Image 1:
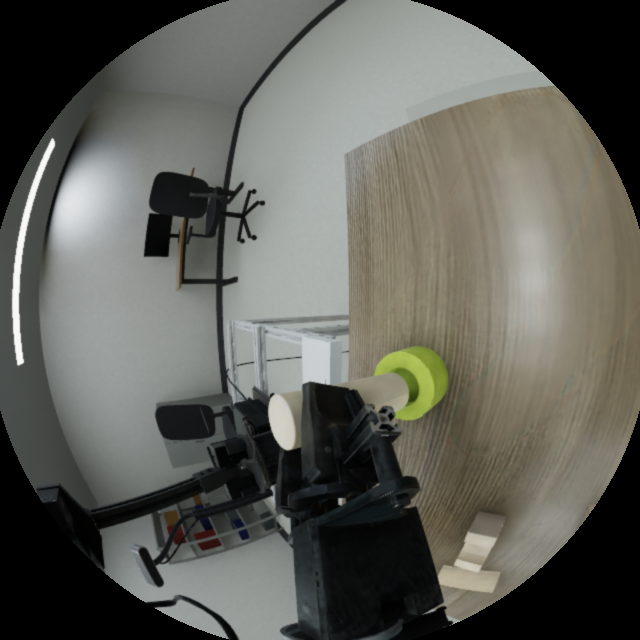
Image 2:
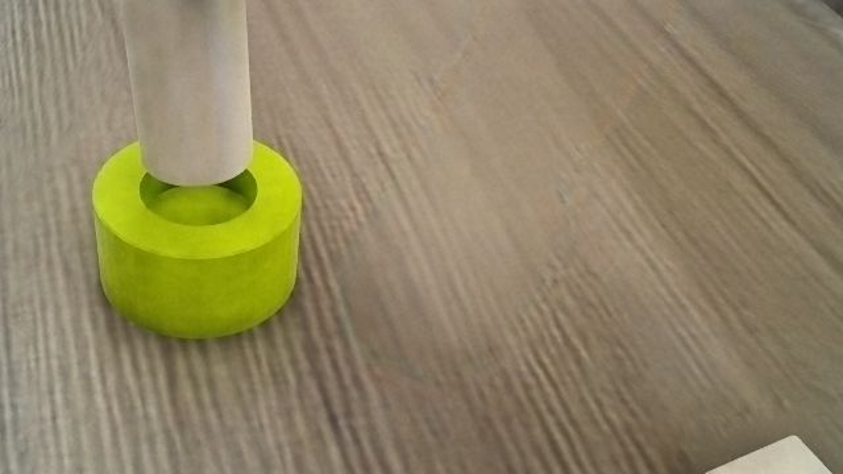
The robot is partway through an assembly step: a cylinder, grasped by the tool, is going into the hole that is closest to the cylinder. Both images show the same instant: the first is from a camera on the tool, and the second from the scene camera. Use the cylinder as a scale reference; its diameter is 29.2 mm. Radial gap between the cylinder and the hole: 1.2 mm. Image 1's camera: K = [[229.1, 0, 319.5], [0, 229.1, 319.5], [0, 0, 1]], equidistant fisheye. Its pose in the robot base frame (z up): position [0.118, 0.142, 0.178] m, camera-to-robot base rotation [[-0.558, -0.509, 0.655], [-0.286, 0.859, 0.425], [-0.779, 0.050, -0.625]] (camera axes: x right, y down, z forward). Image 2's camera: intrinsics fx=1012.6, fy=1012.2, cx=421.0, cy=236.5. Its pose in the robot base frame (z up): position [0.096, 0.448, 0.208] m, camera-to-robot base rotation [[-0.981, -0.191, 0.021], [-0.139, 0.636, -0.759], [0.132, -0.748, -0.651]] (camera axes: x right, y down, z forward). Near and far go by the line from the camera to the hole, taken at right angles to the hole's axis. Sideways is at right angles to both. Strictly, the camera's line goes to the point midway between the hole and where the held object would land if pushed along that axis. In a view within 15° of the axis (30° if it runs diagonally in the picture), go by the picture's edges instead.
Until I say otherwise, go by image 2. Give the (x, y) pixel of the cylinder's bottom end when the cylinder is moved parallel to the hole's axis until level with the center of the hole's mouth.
[198, 189]
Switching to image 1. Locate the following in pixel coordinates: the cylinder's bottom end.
[392, 391]
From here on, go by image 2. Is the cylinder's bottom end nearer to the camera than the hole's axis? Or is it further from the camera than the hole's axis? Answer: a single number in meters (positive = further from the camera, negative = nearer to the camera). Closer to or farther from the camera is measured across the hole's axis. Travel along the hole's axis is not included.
-0.0003
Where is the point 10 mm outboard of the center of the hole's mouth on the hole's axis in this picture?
[198, 159]
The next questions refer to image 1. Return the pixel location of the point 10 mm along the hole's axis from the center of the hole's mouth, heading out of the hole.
[394, 391]
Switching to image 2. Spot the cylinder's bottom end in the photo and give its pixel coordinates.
[198, 156]
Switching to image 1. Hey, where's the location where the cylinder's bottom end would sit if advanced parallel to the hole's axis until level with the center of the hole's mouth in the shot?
[400, 387]
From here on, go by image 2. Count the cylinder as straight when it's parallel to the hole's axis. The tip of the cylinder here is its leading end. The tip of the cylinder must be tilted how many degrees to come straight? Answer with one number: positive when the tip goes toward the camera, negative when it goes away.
-4°
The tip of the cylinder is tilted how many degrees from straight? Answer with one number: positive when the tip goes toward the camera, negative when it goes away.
+4°
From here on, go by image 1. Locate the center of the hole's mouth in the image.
[401, 387]
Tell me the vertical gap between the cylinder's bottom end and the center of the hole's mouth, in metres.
0.0112
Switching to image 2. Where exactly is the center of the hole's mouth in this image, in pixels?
[199, 188]
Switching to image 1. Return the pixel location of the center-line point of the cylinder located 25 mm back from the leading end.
[370, 399]
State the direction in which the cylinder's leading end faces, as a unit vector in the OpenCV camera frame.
[0.81, 0.02, 0.59]
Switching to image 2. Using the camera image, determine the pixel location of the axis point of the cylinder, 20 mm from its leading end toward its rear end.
[191, 90]
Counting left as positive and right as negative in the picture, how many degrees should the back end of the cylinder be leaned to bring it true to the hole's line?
-4°
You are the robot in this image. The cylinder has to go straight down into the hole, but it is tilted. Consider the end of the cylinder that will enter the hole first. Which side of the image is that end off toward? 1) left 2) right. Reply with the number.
2
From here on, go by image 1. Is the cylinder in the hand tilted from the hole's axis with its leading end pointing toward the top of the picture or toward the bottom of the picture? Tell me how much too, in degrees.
5 deg down
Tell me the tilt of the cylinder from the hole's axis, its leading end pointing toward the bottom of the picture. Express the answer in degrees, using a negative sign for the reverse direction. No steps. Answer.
5
